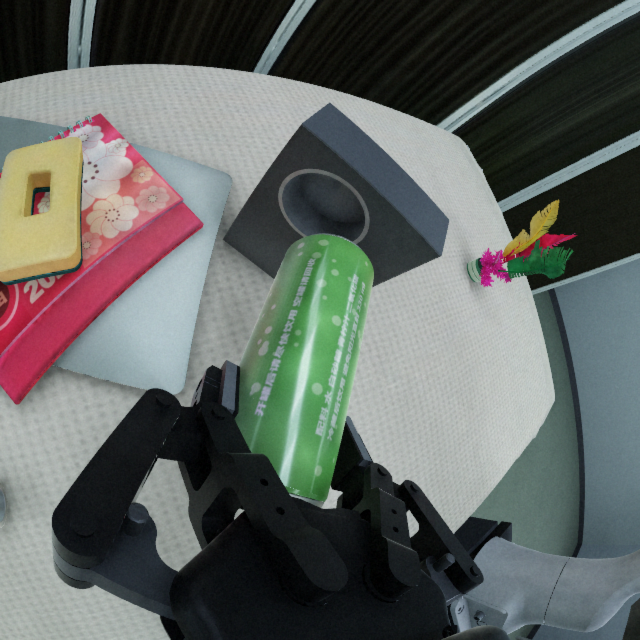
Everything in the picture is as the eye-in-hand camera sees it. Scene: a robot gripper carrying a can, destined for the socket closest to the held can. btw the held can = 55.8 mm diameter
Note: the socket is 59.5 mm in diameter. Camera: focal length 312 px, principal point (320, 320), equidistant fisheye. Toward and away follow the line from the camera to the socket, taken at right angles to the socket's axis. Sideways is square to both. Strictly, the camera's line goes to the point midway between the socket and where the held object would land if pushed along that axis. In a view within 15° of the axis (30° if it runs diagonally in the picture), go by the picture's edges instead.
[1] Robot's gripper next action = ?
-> Tilt the can's rear end 8.3° left and 6.6° away from the camera, pivoting on its leading end. Shift the can 22.2 mm left and 6.8 mm toward the camera. Then slide it straight in.
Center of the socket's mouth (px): (321, 211)
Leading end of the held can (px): (330, 262)
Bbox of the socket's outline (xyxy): [282, 172, 364, 245]
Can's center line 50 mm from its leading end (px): (310, 328)
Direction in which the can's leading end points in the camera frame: [0.23, -0.81, 0.54]
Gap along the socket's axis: 27.7 mm
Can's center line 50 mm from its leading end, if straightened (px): (295, 326)
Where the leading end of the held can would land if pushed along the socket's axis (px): (346, 234)
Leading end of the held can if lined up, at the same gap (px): (303, 238)
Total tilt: 10.6°
